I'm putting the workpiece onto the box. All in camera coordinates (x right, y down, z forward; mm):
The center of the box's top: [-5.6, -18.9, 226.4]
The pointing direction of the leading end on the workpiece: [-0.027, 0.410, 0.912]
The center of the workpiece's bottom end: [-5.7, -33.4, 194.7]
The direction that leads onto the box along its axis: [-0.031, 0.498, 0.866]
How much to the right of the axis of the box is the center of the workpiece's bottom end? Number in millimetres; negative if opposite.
-1.2
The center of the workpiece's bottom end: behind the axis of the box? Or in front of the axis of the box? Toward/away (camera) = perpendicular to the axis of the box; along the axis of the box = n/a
in front
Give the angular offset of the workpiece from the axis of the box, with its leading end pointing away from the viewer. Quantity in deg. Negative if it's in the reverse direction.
6
